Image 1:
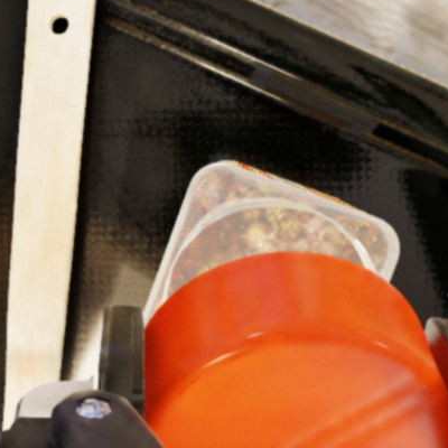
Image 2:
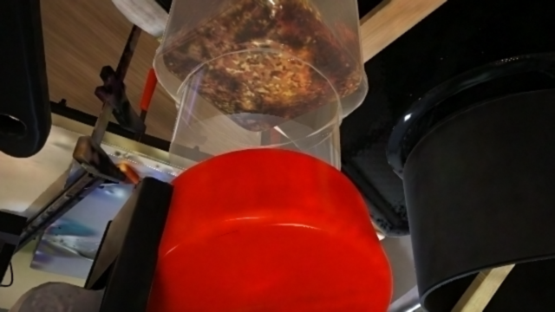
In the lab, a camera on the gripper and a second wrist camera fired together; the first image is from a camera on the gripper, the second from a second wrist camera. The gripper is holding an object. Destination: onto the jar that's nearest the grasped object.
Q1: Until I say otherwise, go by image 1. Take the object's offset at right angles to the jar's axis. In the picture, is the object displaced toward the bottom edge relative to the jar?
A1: Yes

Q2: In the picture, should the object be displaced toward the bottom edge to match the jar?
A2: No

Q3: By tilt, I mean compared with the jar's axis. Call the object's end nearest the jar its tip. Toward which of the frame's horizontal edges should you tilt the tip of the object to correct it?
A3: Toward the bottom edge

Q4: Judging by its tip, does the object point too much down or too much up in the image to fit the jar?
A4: up

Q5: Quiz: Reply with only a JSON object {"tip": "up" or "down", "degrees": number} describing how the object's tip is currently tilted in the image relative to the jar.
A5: {"tip": "up", "degrees": 25}

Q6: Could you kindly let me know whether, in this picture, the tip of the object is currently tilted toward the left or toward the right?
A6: The tip is tilted toward the left.

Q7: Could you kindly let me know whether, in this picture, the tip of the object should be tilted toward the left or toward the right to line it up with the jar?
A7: The tip should be tilted toward the right.

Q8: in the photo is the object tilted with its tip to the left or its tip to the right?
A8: left
